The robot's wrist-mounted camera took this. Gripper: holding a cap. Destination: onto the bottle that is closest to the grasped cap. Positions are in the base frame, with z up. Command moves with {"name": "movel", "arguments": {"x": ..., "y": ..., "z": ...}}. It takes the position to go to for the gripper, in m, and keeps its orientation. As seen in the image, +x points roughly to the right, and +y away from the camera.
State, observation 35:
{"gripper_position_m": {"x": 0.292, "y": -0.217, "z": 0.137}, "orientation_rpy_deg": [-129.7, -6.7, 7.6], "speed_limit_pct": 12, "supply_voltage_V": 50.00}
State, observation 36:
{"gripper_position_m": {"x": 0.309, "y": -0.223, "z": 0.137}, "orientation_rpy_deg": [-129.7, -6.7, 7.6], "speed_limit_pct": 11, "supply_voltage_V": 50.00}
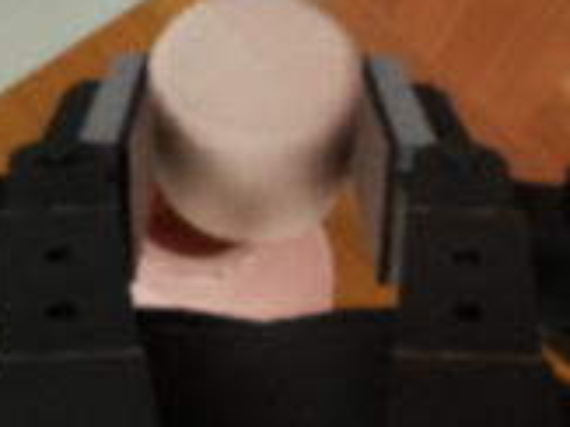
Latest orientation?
[-129.7, -6.7, 7.6]
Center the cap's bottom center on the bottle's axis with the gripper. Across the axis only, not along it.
{"name": "movel", "arguments": {"x": 0.300, "y": -0.226, "z": 0.137}}
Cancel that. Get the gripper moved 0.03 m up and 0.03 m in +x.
{"name": "movel", "arguments": {"x": 0.339, "y": -0.223, "z": 0.167}}
